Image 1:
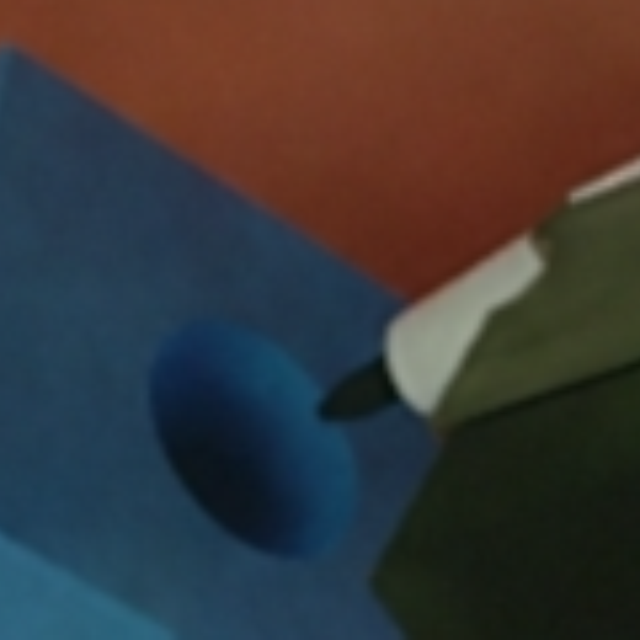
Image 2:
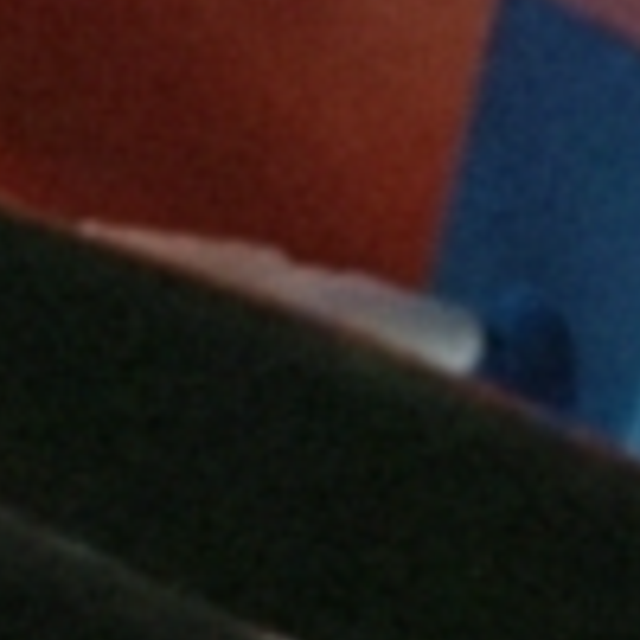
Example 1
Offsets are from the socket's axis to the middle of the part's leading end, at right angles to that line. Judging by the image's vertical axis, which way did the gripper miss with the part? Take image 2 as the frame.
Up
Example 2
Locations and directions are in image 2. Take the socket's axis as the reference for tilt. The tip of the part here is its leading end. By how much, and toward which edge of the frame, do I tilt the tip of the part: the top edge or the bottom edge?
7.8° toward the top edge
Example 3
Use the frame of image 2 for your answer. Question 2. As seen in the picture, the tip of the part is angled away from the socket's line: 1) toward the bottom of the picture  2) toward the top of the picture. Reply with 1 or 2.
1
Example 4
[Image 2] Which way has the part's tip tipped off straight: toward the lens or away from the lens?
Away from the lens, by 10.3°.
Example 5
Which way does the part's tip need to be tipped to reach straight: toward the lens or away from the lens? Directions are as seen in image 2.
Toward the lens, by 10.3°.
